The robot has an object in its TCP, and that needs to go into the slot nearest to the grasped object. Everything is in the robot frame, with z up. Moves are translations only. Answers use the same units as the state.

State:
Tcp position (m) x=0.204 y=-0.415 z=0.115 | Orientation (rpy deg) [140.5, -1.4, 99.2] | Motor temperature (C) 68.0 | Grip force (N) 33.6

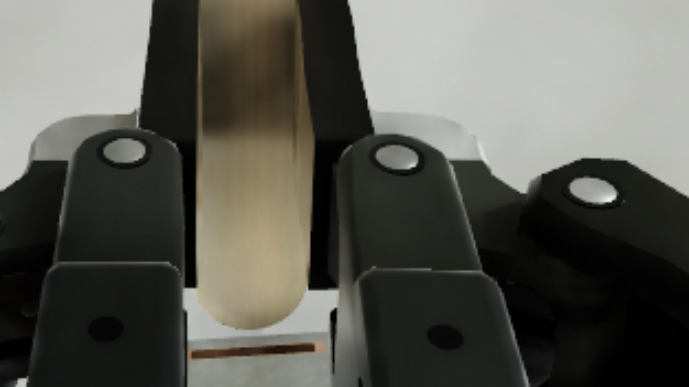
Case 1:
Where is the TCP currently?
x=0.204 y=-0.415 z=0.115
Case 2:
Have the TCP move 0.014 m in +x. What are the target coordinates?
x=0.218 y=-0.415 z=0.115
